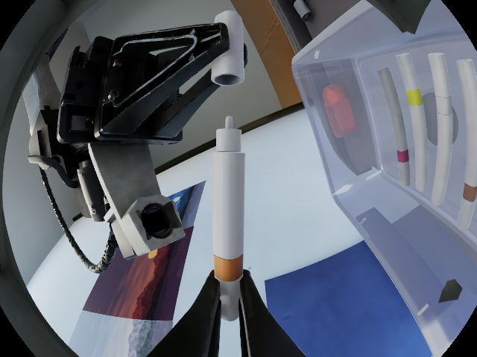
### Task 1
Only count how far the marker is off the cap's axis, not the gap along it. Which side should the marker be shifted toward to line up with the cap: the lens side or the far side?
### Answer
the lens side

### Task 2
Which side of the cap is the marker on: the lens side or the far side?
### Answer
the far side
